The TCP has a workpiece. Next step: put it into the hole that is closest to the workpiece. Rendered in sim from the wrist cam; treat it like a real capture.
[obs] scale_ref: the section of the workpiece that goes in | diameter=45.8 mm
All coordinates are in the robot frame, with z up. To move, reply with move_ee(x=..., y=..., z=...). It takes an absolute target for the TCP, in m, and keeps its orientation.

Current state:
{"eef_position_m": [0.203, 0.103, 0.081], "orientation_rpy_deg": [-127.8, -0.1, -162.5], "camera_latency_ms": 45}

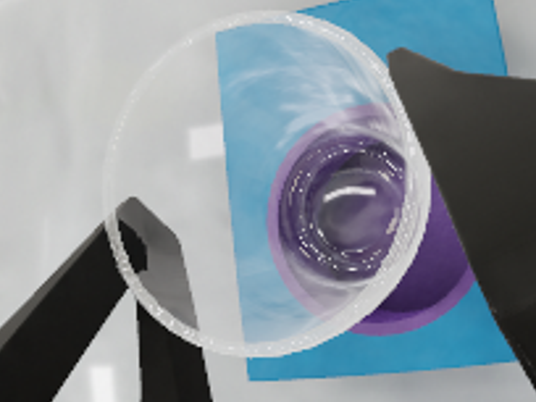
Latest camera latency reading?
45 ms
